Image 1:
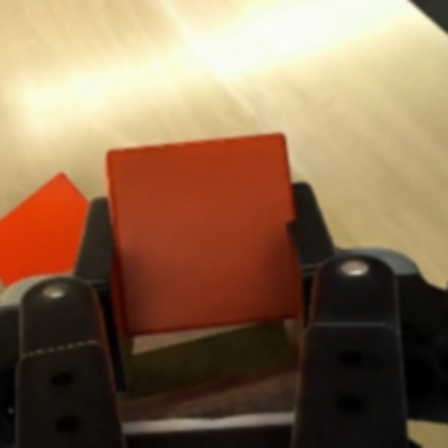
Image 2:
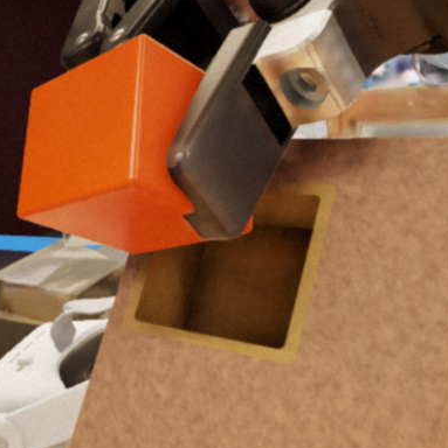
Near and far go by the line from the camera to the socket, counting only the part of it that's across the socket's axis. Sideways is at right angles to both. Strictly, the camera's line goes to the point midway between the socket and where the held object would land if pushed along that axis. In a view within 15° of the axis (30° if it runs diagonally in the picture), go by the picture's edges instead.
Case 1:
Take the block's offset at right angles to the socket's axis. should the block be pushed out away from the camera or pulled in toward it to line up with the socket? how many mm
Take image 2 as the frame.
pulled in toward the camera, 11.1 mm
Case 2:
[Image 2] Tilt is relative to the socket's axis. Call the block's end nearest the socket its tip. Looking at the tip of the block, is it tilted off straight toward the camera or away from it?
Toward
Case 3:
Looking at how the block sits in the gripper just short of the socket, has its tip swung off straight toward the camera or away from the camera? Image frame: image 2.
Its tip has swung 4° toward the camera.
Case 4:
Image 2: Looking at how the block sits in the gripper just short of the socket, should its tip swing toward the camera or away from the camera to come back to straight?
Its tip should swing 4° away from the camera.
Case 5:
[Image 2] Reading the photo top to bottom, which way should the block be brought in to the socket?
Toward the bottom
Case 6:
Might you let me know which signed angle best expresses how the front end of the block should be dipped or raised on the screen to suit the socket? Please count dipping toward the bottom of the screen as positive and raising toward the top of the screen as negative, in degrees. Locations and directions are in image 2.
+11°
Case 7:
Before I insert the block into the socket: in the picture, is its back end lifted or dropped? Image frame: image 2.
Dropped
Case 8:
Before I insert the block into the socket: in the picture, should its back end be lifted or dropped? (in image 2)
Lifted
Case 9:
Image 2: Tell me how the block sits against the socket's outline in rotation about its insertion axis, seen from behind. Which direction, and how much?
Counterclockwise, 11 degrees
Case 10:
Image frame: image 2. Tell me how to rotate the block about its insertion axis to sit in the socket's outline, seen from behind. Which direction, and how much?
Clockwise, 11 degrees
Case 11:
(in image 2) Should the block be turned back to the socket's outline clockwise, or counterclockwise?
clockwise
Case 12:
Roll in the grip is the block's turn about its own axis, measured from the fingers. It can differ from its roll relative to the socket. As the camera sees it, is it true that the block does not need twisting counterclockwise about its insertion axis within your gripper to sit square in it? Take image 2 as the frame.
Yes
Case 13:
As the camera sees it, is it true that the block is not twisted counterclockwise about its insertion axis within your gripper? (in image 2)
No
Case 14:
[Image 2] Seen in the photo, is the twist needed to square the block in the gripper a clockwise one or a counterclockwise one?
It's a clockwise twist.
